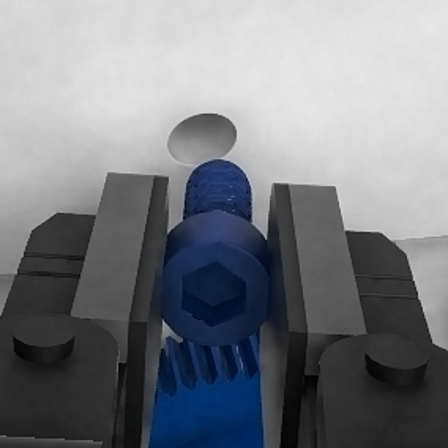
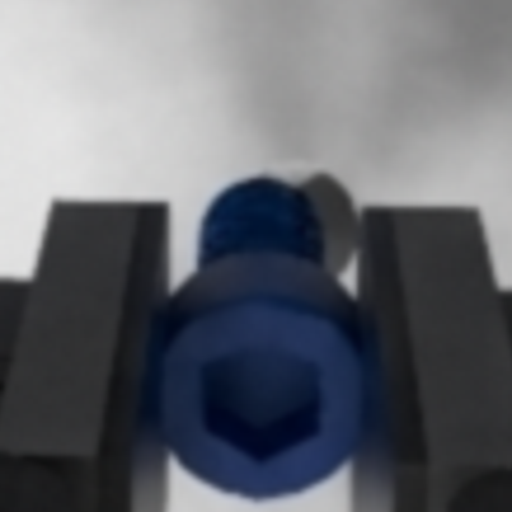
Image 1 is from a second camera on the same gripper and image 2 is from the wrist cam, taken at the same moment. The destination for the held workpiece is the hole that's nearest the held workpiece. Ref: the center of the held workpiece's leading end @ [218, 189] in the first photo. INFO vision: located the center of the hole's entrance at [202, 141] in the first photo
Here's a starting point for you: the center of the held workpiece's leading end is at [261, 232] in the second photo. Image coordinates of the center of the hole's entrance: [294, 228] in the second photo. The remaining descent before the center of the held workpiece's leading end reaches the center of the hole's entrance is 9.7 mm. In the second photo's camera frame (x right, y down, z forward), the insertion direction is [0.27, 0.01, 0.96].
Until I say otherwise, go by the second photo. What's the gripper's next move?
Tilt the held workpiece's tail end 13 degrees left and 20 degrees toward the top of the picture, pivoting on its leading end. Then guide it straight in.
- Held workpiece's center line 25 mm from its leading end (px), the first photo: [214, 282]
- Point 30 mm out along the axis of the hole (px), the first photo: [256, 313]
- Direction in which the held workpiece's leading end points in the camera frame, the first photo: [0.03, -0.32, 0.95]
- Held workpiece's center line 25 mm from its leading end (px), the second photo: [262, 379]
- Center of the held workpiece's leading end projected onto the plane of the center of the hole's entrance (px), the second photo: [294, 233]
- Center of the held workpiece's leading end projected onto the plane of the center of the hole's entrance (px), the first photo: [202, 139]

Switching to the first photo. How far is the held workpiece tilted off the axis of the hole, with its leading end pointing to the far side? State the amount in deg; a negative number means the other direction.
23

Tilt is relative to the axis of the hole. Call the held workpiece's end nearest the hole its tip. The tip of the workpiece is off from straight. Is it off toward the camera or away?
away

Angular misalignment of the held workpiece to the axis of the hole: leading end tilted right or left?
Right

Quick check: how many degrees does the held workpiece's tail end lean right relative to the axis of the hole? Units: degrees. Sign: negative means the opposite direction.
-8
